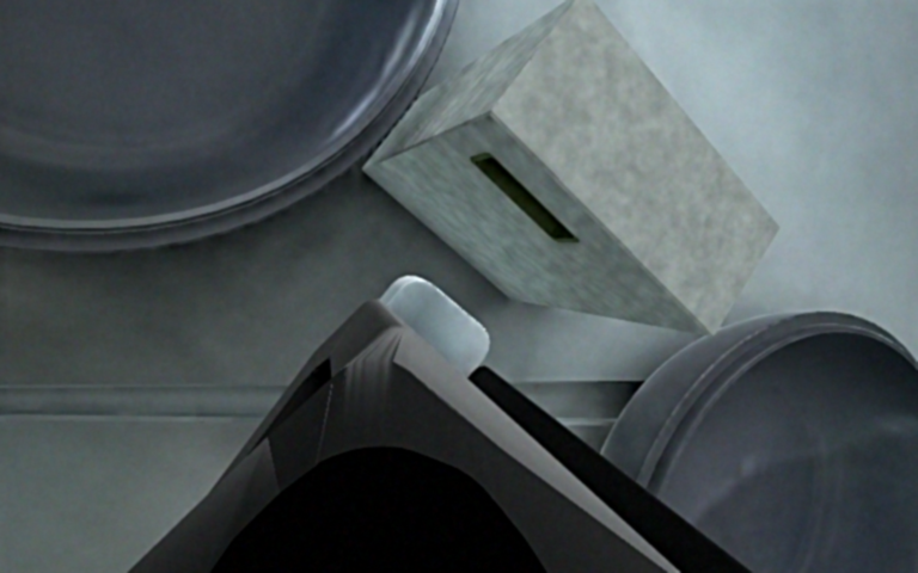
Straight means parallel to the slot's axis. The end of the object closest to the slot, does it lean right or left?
It leans right.

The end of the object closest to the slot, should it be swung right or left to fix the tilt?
It should be swung left.

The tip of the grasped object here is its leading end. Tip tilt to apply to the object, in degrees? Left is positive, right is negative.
+2°

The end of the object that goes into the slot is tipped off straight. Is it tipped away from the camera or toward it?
toward

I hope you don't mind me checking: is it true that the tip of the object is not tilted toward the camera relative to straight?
No
